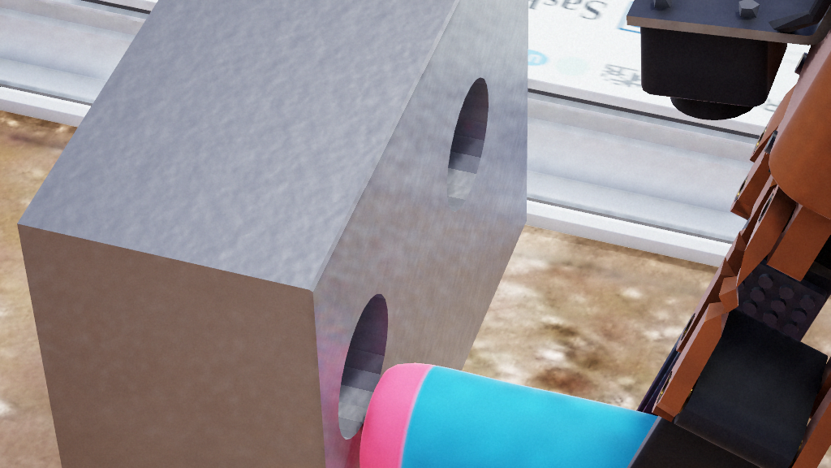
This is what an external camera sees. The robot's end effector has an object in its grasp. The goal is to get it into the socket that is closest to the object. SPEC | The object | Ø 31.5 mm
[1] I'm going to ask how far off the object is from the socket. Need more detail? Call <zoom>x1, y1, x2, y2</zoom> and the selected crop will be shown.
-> <zoom>300, 138, 630, 468</zoom>
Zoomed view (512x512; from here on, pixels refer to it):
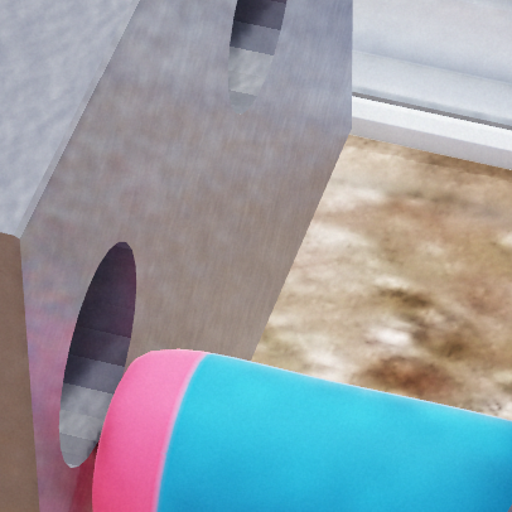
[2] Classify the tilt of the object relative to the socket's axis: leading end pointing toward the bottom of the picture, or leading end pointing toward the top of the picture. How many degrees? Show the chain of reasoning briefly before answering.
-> Leading end at (116, 446)
30 mm back along its center line: (319, 490)
If it were straight, that would be at (317, 494)
The difference has a component of 3.4 px toward the top of the picture
At about 7.14 px/mm, that's 3.4 / 7.14 = 0.5 mm
Its back end leans asin(0.5 / 30) = 1° that way, so its leading end points toward the bottom of the picture
So: Down, 1 degree
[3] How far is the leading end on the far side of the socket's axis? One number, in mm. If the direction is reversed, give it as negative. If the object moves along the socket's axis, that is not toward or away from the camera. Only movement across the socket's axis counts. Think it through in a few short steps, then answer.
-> Leading end at (116, 446), socket at (98, 354)
Gap along the axis ≈ 2.3 mm
Pushed straight in, it lands at (101, 442)
Its miss has a component of 22.7 px further from the camera
Scale that way ≈ 1.76 px/mm
Offset = 22.7 / 1.76 = 12.9 mm
So: +12.9
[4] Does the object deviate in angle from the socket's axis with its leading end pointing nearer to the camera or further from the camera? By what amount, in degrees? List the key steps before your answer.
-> If it were straight, the object would be seen about 76° from end-on
It's seen about 77° from end-on
Its back end leans 77 - 76 = 1° further from the camera, so its leading end points nearer to the camera
So: Nearer, 1 degree
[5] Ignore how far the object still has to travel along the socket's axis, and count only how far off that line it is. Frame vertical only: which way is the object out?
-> Toward the bottom
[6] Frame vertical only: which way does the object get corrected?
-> Toward the top
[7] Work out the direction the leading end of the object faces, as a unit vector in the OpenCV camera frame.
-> [-0.96, -0.19, 0.22]
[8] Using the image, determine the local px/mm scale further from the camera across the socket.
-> 1.8
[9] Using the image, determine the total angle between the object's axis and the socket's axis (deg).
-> 1 degree
